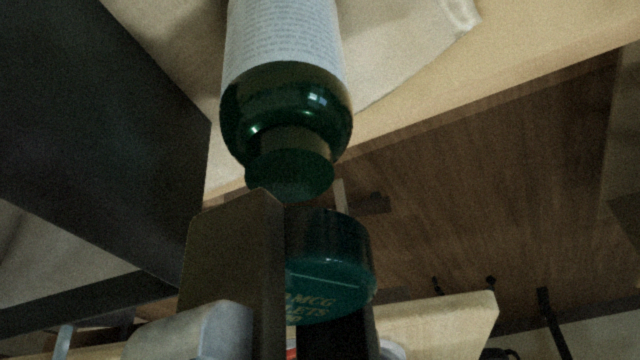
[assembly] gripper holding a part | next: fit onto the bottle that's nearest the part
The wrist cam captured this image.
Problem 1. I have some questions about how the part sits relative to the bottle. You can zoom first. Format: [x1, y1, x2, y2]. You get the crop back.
[110, 0, 450, 340]
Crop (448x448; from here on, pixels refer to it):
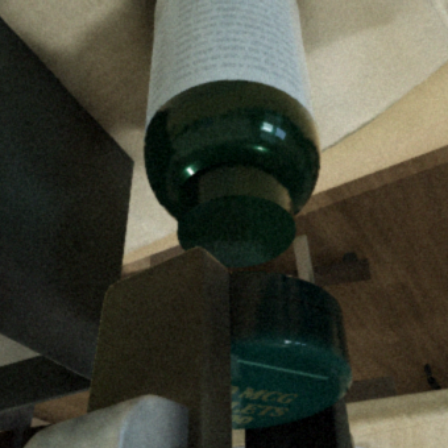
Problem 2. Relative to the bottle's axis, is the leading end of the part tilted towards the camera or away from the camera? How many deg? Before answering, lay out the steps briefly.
If it were straight, the part would be seen about 62° from end-on
It's seen about 62° from end-on
Its rear end leans 62 - 62 = 0°
So: 0 degrees
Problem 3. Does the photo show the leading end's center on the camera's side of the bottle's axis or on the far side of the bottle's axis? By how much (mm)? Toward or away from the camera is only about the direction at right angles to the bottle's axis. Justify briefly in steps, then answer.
Leading end at [242, 326], bottle at [236, 234]
Gap along the axis ≈ 34.2 mm
Pushed straight on, it lands at [236, 195]
Its miss has a component of 38.5 px towards the camera
Scale that way ≈ 2.58 px/mm
Offset = 38.5 / 2.58 = 14.9 mm
So: Camera's side, 14.9 mm
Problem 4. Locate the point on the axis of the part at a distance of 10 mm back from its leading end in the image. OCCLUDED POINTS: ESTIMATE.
[244, 374]
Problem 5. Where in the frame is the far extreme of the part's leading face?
[244, 368]
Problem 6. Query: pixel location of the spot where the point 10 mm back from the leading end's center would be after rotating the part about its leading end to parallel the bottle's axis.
[244, 374]
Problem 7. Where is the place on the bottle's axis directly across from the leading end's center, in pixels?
[242, 358]
